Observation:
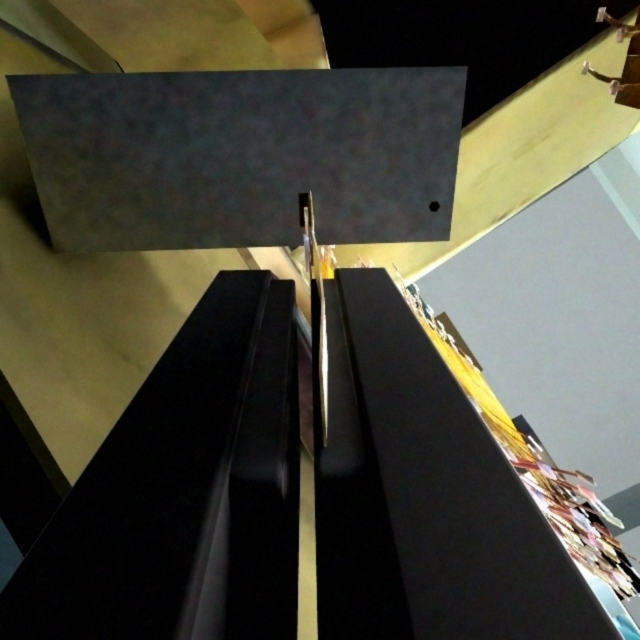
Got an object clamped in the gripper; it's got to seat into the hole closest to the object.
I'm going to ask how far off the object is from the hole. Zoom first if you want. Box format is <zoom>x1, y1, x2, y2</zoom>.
<zoom>270, 150, 370, 250</zoom>
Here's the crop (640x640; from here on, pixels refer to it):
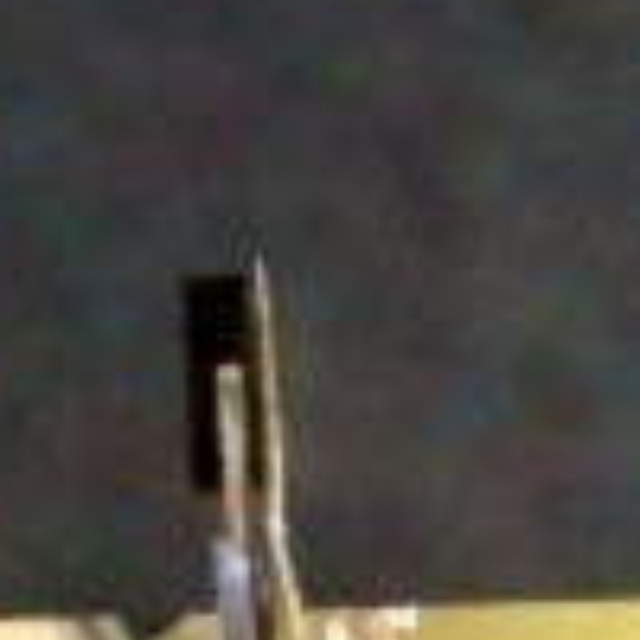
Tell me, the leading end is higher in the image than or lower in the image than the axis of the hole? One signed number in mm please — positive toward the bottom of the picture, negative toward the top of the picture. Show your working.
Leading end at (233, 443), hole at (225, 386)
Gap along the axis ≈ 2.7 mm
Pushed straight in, it lands at (232, 429)
Its miss has a component of 42.7 px toward the bottom of the picture
Scale that way ≈ 21.71 px/mm
Offset = 42.7 / 21.71 = 2.0 mm
=> 2.0
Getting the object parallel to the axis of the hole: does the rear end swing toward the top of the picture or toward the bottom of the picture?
down
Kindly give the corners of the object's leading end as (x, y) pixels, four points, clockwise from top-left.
(217, 365), (240, 364), (249, 521), (227, 522)
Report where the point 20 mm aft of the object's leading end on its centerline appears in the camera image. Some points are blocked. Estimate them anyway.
(240, 534)
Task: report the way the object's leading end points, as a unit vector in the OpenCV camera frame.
[-0.04, -0.37, 0.93]
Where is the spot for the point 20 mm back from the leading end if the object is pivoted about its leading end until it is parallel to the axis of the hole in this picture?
(245, 572)
